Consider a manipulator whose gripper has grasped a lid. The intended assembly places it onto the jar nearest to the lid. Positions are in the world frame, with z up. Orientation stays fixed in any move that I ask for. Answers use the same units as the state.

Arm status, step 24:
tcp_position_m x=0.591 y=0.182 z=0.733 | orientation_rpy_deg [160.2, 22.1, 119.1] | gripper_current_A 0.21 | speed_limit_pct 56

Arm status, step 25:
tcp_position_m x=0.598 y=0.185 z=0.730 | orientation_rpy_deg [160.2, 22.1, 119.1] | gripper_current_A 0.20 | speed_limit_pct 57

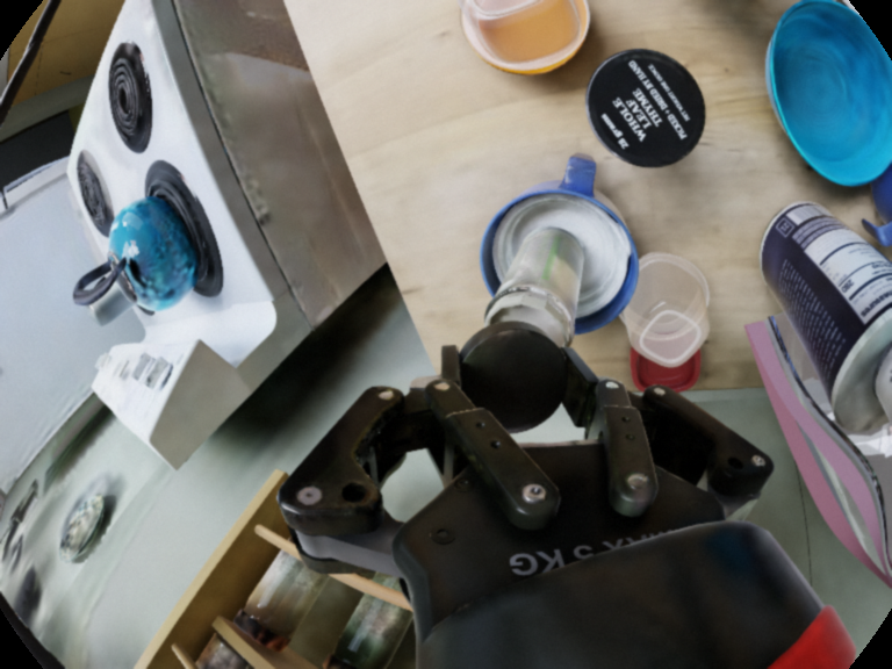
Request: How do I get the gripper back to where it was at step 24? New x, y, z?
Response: x=0.591 y=0.182 z=0.733
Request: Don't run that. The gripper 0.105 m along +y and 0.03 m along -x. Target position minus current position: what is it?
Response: x=-0.030 y=0.105 z=0.000
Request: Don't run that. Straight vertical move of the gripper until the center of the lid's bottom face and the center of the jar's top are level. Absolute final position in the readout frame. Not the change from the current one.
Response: x=0.598 y=0.185 z=0.705
